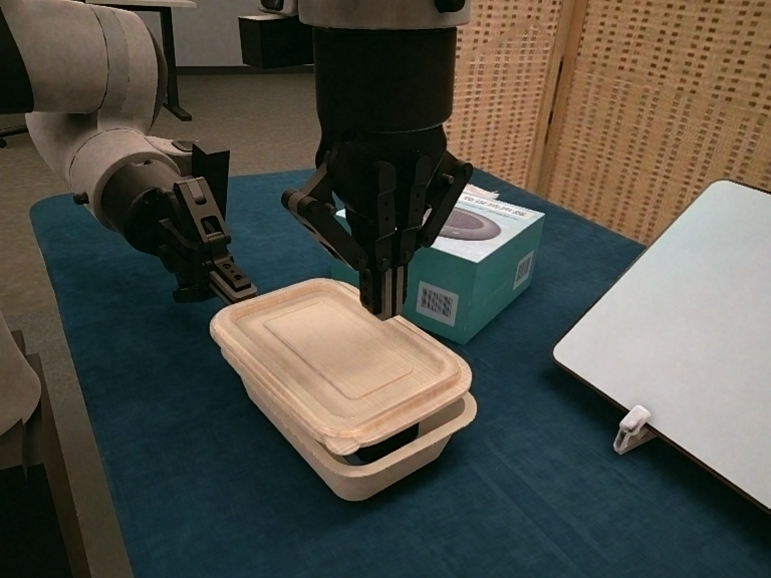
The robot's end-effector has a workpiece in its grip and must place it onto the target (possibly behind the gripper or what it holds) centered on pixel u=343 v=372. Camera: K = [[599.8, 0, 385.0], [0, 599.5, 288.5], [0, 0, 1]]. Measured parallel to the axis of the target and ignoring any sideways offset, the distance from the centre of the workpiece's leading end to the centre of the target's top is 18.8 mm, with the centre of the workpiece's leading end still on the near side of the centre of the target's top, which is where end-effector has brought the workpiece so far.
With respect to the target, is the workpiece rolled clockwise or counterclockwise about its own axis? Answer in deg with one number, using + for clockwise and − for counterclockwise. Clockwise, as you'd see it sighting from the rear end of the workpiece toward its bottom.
-1
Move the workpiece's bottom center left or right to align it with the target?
Right
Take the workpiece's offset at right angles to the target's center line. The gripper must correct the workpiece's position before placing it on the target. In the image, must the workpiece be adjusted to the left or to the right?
To the right
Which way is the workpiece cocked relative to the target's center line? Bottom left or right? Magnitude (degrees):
Right, 1°
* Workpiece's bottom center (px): [335, 349]
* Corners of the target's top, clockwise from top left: [206, 339], [342, 297], [496, 409], [346, 490]
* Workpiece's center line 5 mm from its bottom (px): [335, 343]
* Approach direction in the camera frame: [-0.08, 0.88, 0.47]
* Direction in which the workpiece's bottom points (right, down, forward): [-0.05, 0.88, 0.48]
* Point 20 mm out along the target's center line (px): [344, 350]
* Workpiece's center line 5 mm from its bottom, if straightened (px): [335, 343]
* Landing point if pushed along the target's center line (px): [334, 370]
